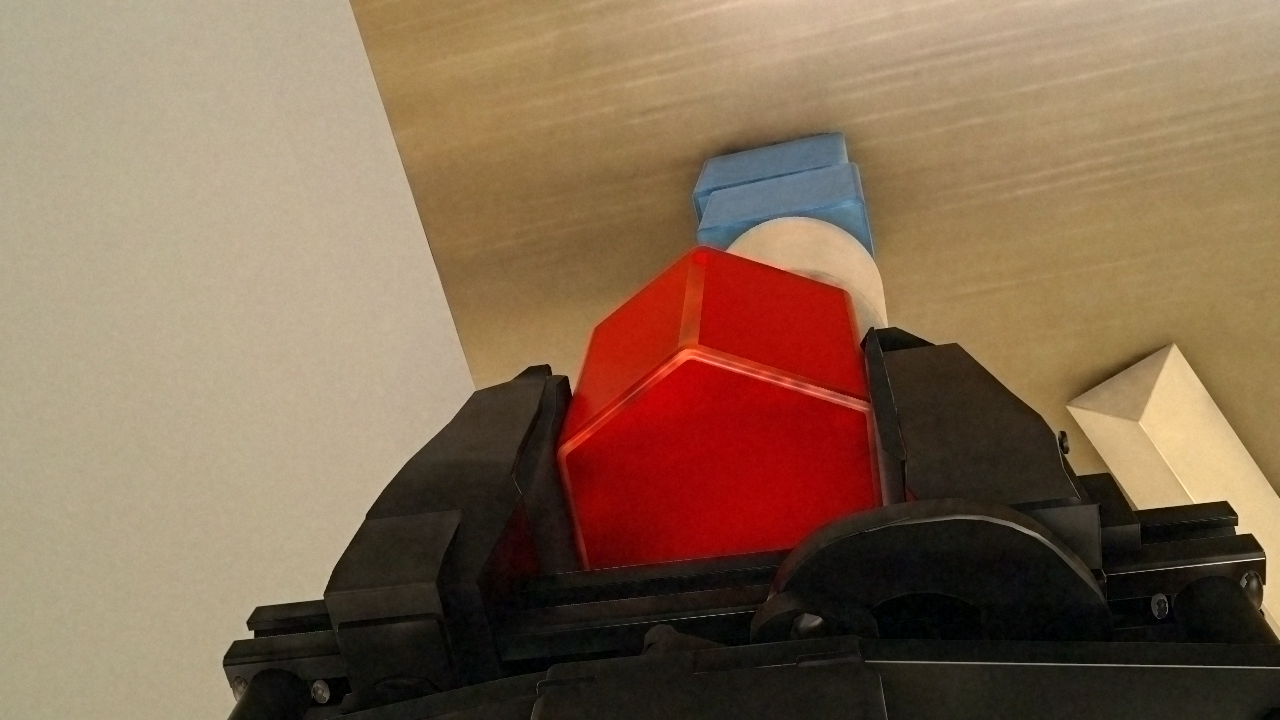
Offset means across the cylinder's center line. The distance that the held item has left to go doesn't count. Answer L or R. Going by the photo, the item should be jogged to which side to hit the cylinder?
R
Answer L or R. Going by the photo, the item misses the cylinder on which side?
L
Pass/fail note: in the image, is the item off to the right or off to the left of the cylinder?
Off to the left
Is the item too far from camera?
Yes
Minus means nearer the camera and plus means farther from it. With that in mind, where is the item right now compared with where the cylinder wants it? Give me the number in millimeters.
+2 mm
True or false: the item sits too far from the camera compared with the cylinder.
True
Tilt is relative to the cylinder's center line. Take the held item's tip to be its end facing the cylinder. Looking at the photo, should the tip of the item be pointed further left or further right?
It should be pointed further right.
